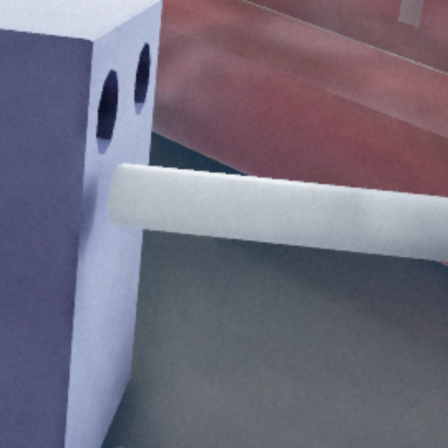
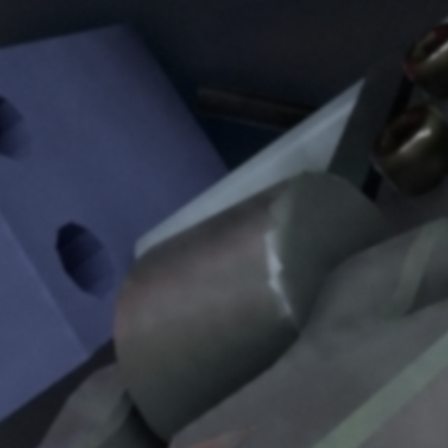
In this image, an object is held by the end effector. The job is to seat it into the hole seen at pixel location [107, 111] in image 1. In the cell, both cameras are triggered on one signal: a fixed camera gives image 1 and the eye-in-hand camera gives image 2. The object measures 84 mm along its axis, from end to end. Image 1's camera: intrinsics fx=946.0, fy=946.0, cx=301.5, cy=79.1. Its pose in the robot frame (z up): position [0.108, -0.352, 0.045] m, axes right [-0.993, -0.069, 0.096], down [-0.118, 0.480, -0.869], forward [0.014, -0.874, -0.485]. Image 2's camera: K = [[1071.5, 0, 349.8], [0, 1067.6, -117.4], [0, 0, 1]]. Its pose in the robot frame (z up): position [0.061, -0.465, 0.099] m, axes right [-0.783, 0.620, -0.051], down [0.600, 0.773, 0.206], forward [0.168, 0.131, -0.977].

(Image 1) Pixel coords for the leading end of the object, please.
(114, 193)
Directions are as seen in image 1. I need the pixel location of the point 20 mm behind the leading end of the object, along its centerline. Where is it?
(310, 214)
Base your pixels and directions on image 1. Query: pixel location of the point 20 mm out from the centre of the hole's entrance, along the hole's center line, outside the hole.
(297, 134)
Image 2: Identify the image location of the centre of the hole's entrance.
(85, 259)
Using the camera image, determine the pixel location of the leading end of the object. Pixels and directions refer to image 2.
(150, 264)
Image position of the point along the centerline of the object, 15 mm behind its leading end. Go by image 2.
(248, 195)
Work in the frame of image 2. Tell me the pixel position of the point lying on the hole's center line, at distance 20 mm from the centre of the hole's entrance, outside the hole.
(222, 160)
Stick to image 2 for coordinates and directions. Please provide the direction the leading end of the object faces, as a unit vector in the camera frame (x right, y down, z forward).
[-0.78, 0.60, 0.18]
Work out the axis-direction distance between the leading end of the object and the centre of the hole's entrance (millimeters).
2.3 mm
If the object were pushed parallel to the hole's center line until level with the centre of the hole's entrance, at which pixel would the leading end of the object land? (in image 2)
(136, 274)
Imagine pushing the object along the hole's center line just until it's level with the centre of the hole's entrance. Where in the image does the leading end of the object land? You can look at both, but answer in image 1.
(91, 191)
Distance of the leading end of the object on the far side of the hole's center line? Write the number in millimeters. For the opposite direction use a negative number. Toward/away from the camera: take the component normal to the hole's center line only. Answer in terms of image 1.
-2.4
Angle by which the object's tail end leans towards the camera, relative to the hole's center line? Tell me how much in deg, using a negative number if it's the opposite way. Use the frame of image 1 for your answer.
1
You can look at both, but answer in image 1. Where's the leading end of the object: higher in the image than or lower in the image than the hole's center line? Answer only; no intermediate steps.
Lower
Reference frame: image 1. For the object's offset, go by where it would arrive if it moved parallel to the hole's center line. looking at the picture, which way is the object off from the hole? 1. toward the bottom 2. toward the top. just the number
1
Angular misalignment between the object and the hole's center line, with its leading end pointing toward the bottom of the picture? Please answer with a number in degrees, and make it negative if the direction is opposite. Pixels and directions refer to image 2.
0
